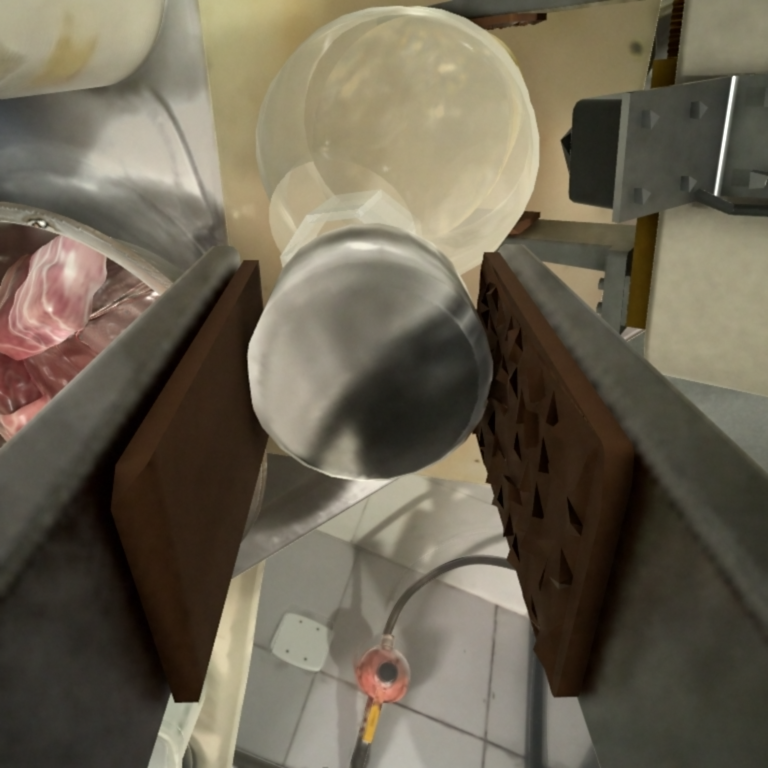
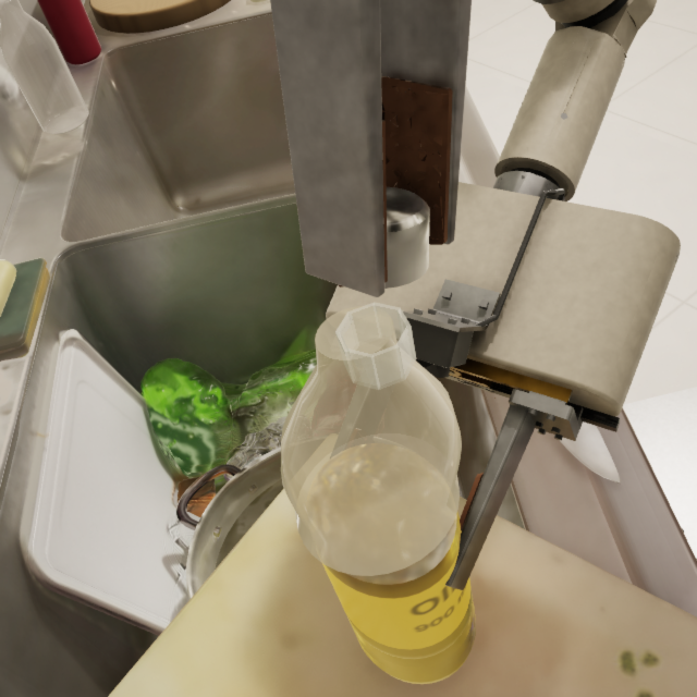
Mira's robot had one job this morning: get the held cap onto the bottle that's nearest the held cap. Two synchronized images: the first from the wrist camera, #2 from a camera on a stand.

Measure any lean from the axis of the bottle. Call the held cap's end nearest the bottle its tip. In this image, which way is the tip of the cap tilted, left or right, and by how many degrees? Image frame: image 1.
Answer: Left, 14 degrees
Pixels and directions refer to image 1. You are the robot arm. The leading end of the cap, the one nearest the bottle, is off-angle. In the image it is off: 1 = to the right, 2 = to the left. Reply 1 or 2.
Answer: 2
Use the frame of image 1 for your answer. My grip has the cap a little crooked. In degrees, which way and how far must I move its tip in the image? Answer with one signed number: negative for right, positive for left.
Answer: -14°
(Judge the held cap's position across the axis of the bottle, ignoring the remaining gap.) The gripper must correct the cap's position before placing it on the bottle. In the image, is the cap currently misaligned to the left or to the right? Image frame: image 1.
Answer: To the right
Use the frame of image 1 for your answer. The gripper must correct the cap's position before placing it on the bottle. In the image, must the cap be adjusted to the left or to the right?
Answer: To the left
